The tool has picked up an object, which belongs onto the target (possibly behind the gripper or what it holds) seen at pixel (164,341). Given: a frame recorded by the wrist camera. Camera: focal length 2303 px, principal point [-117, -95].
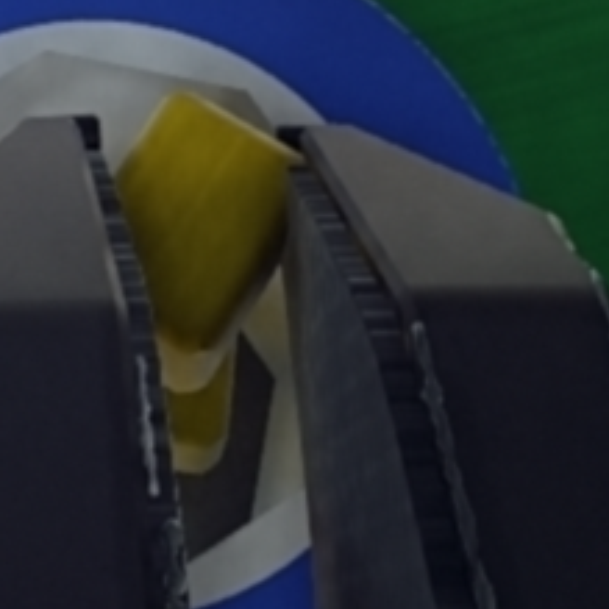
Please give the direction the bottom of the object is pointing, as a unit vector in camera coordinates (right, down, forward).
[0.05, 0.44, 0.89]
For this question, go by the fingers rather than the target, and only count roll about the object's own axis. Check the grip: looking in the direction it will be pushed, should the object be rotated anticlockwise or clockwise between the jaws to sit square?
It should be rotated anticlockwise between the jaws.
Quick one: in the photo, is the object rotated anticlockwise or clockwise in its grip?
It's rotated clockwise in its grip.
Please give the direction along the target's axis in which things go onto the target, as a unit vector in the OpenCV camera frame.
[0.06, 0.44, 0.90]
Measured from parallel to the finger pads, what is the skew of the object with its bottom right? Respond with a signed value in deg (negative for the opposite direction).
-0.2
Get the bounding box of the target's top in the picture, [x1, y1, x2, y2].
[81, 238, 245, 449]
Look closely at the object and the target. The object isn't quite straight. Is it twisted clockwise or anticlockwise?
clockwise
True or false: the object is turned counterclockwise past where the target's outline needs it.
False
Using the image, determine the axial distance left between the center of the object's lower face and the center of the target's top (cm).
2.04 cm
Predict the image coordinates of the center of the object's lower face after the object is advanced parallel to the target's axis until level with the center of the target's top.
[157, 378]
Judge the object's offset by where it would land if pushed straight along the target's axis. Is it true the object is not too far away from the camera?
Yes
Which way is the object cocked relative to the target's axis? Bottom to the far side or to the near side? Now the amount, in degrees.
Near side, 0.3 degrees
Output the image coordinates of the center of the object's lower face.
[179, 268]
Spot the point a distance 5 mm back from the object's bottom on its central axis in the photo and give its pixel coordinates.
[185, 235]
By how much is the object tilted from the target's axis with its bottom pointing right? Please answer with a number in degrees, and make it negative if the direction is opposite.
-0.1
